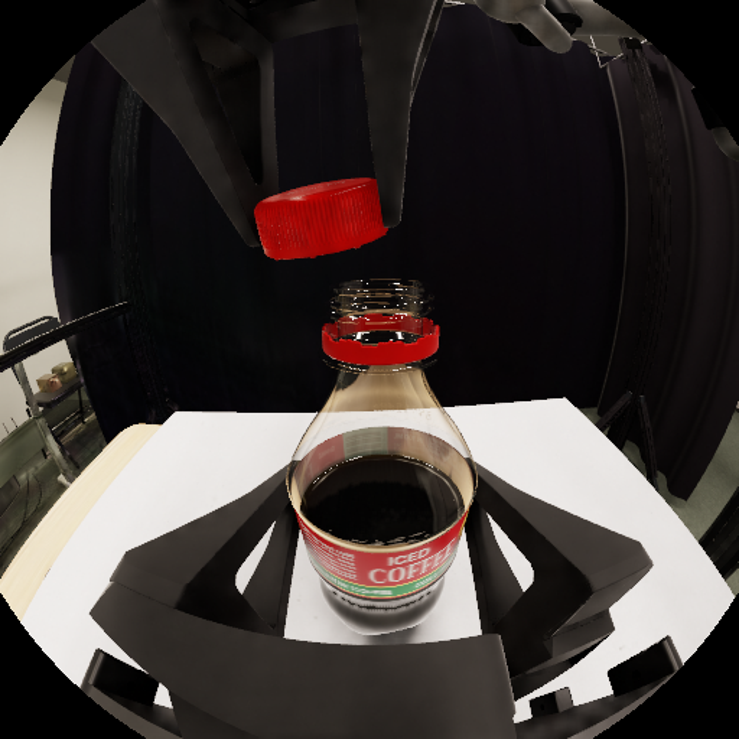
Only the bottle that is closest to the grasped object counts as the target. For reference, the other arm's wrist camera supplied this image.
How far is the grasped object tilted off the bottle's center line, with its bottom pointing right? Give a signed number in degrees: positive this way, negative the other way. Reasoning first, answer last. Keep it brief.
Bottom at [326, 237]
10 mm back along its center line: [318, 198]
If it were straight, that would be at [324, 197]
The difference has a component of 4.9 px left
At about 4.3 px/mm, that's 4.9 / 4.3 = 1.1 mm
Its upper end leans asin(1.1 / 10) = 6° that way, so its bottom points right
Final answer: +6
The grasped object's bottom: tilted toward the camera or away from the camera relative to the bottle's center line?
Away
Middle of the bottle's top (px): [379, 282]
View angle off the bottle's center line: 83°
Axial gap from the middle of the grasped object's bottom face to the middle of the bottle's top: 11.8 mm
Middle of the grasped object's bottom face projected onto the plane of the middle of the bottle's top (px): [328, 285]
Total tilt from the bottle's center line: 19°
